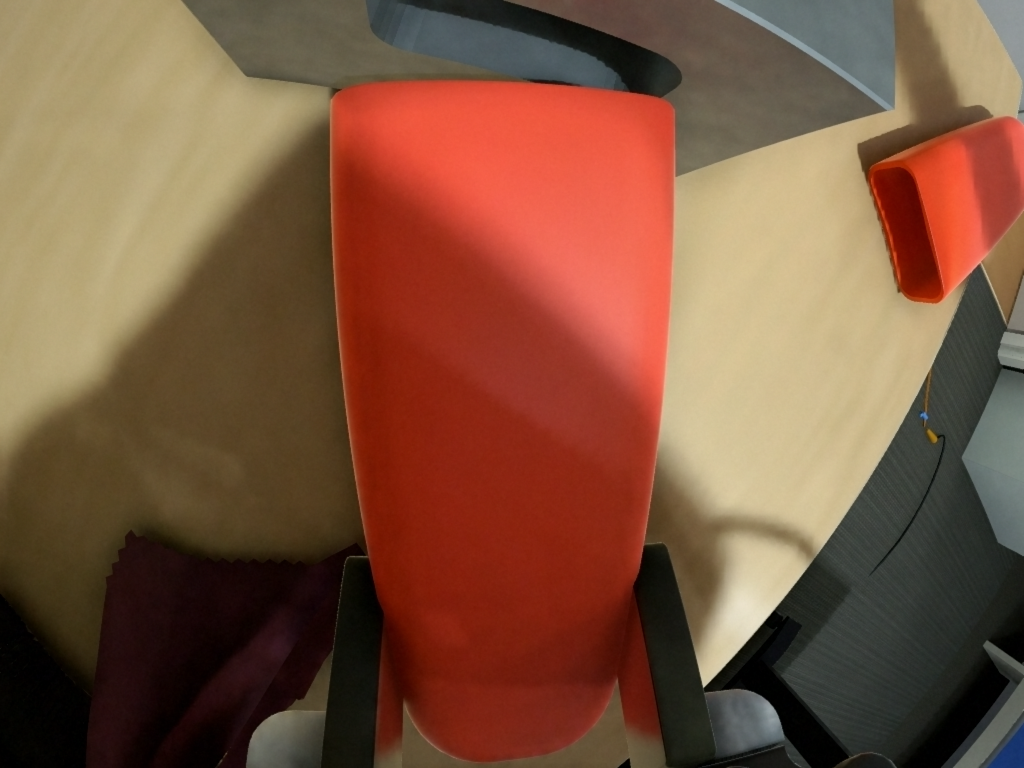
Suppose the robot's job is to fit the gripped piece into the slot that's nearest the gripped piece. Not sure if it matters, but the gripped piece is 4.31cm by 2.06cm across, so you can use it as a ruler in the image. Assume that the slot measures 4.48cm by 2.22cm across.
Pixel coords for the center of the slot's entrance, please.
(520, 46)
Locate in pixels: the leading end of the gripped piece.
(503, 104)
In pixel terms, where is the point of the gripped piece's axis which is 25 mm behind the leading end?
(504, 290)
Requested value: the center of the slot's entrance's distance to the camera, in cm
7.7 cm
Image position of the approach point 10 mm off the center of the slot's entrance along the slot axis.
(503, 106)
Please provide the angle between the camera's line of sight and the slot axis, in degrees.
62
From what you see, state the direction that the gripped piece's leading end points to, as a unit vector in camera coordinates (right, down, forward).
[0.00, -0.96, -0.28]
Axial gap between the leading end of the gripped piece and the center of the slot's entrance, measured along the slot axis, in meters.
0.0111 m
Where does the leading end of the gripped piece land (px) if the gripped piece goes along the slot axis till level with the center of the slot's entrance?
(523, 35)
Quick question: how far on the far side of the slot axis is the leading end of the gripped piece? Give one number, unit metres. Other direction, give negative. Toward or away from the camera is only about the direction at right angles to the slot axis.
-0.0034
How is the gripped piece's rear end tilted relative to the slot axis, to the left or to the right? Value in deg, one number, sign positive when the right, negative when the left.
14
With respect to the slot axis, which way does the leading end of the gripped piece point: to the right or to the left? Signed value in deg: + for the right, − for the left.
-14
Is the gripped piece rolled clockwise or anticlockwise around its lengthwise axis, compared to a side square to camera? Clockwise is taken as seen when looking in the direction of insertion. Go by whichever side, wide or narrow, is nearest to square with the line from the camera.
Clockwise
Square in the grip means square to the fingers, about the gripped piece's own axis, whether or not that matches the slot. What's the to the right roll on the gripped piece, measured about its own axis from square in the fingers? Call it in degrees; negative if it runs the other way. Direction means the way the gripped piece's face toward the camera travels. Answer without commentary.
6
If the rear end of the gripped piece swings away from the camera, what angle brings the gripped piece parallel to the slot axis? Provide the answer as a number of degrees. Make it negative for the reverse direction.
-6
